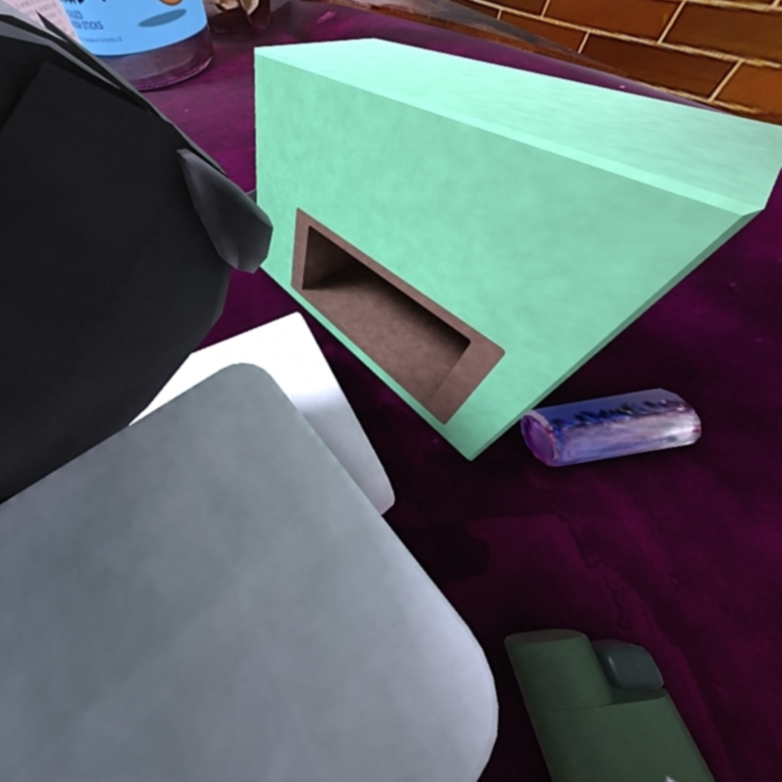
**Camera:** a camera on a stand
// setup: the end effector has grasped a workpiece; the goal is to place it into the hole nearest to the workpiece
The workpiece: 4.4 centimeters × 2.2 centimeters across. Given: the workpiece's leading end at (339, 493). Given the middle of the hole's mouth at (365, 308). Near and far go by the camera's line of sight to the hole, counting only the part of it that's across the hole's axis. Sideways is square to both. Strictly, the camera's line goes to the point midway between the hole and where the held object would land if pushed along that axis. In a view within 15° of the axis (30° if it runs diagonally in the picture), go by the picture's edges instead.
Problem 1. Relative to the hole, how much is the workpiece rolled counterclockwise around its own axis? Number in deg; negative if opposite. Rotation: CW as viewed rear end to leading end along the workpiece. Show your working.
Across its leading end, its midline runs from (261, 388) to (460, 656)
Matched to the hole, that would run from (261, 390) to (462, 657)
So it's rolled about 1° clockwise
Answer: -1
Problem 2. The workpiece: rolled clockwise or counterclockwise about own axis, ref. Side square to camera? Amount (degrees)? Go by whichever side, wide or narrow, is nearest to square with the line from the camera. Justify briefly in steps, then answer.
Across its leading end, its midline runs from (261, 388) to (460, 656)
Square to the camera, that would run from (261, 385) to (455, 654)
So it's rolled about 4° counterclockwise
Answer: counterclockwise, 4°
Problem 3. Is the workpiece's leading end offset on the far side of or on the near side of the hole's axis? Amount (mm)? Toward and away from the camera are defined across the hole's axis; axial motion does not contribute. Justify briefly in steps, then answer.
Leading end at (339, 493), hole at (365, 308)
Gap along the axis ≈ 33.6 mm
Pushed straight in, it lands at (463, 373)
Its miss has a component of 31.6 px to the near side
Scale that way ≈ 3.06 px/mm
Offset = 31.6 / 3.06 = 10.3 mm
Answer: near side, 10.3 mm
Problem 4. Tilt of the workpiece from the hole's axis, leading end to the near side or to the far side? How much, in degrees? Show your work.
If it were straight, the workpiece would be seen about 73° from end-on
It's seen about 77° from end-on
Its rear end leans 77 - 73 = 4° to the far side, so its leading end points to the near side
Answer: near side, 4°
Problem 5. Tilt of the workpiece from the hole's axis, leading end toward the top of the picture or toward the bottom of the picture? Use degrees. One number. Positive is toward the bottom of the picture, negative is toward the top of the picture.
0
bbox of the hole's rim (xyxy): [301, 224, 472, 402]
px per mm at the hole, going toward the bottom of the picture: 4.2
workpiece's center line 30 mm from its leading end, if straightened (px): (132, 692)
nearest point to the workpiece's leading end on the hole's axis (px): (247, 384)
